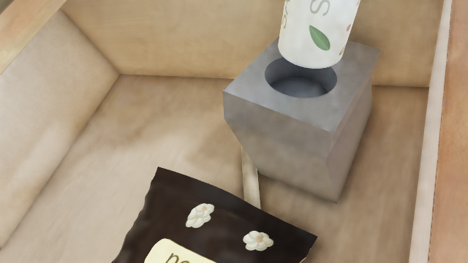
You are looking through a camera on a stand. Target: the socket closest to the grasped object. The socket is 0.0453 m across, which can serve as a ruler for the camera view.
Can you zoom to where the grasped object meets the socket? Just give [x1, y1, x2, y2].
[210, 0, 350, 140]
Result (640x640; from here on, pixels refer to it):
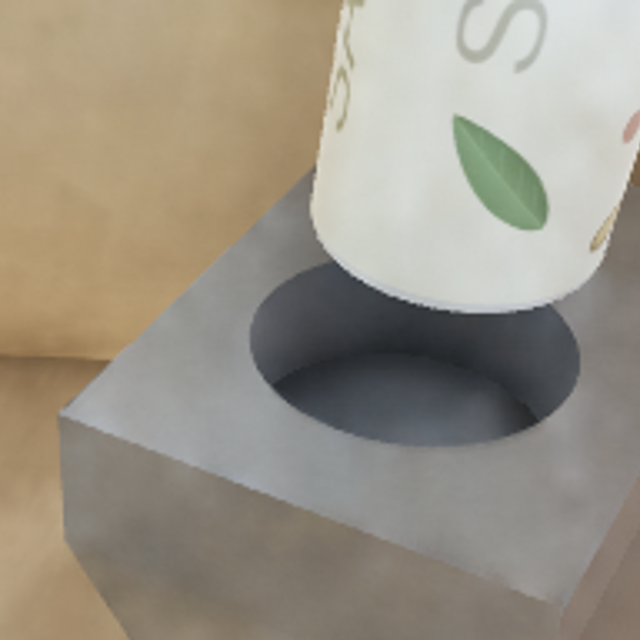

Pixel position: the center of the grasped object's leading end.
(453, 234)

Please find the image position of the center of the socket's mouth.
(412, 342)

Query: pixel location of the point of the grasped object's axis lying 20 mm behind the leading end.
(485, 100)

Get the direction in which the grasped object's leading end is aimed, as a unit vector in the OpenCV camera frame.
[-0.03, 0.68, 0.73]

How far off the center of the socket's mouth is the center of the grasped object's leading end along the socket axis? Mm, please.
9.6 mm

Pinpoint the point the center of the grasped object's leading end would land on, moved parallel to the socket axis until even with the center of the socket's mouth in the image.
(443, 293)

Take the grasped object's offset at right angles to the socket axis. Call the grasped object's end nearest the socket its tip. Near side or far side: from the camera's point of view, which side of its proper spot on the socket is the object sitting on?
Far side

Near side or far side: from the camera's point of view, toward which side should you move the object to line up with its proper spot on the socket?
Near side
